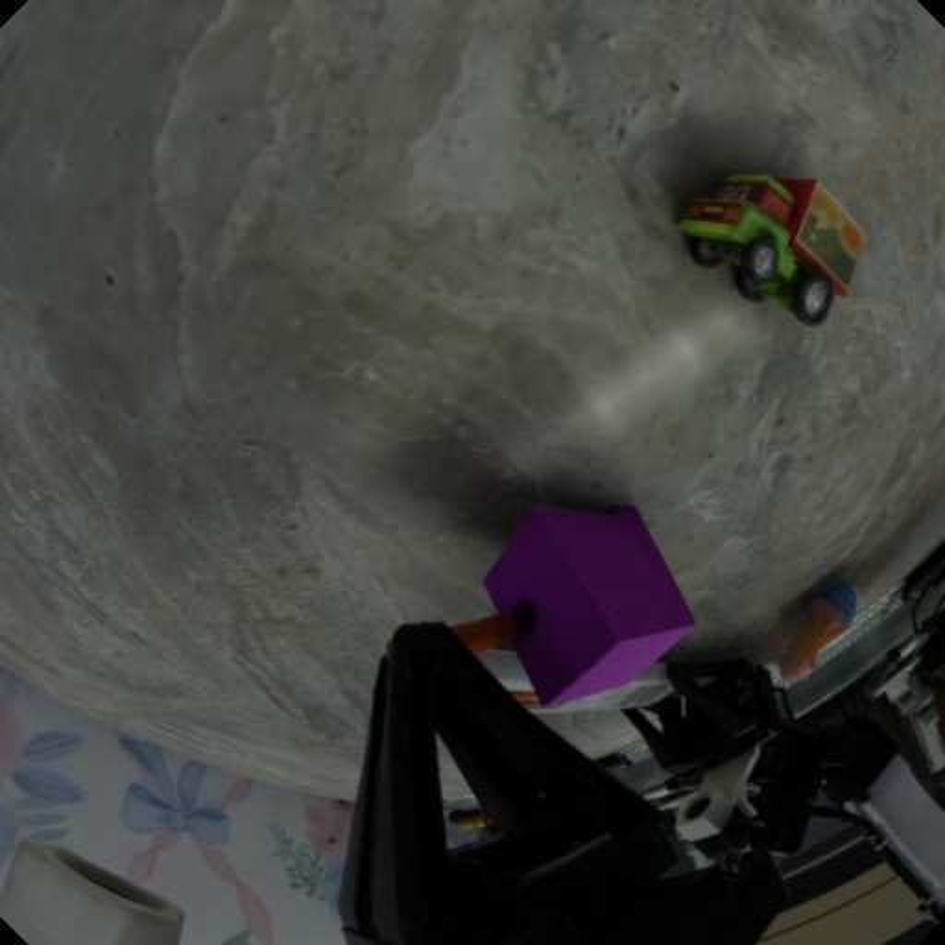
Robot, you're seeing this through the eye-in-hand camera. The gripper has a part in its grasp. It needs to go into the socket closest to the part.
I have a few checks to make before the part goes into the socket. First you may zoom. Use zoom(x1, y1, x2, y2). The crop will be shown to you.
zoom(390, 550, 580, 740)
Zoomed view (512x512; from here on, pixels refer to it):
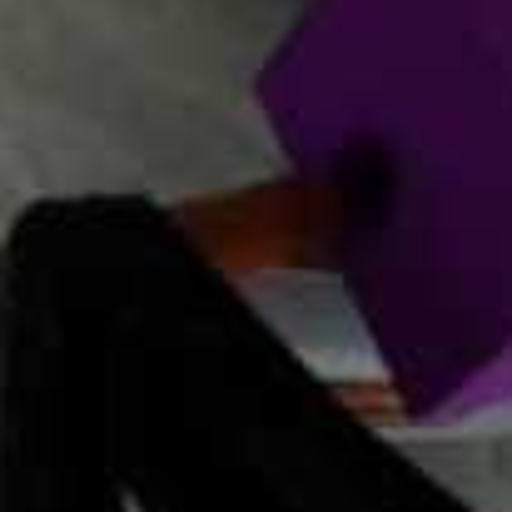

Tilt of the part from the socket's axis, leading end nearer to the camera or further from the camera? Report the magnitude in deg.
Further, 4°

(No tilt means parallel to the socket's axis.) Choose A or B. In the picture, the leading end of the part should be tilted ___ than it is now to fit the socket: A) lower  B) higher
A

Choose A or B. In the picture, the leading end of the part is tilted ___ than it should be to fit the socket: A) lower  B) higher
B

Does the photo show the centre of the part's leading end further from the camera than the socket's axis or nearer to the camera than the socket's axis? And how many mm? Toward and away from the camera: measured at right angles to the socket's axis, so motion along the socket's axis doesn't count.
Further, 7 mm

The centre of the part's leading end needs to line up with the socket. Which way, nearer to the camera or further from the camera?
Nearer
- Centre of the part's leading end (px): [316, 208]
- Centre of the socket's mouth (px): [362, 184]
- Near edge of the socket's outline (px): [399, 181]
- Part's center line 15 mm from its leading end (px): [222, 235]
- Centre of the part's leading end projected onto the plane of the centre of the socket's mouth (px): [329, 207]
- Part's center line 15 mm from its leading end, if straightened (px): [214, 214]
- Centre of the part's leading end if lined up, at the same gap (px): [350, 185]
